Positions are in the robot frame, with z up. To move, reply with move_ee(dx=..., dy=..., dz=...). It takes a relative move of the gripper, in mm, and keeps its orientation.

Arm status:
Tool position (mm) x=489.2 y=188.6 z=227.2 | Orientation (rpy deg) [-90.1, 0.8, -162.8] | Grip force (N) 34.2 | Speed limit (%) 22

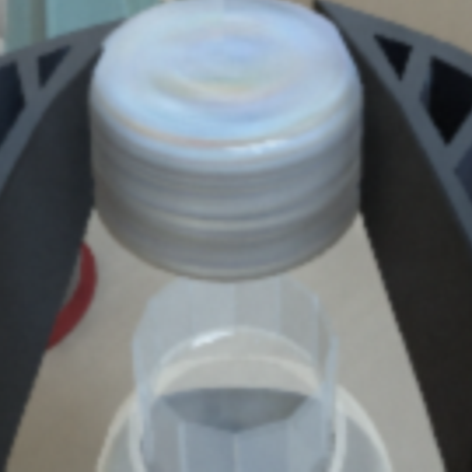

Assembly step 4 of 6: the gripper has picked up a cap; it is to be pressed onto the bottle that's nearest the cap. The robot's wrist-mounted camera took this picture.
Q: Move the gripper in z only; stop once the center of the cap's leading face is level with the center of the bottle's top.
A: move_ee(dx=0.0, dy=0.0, dz=-36.8)
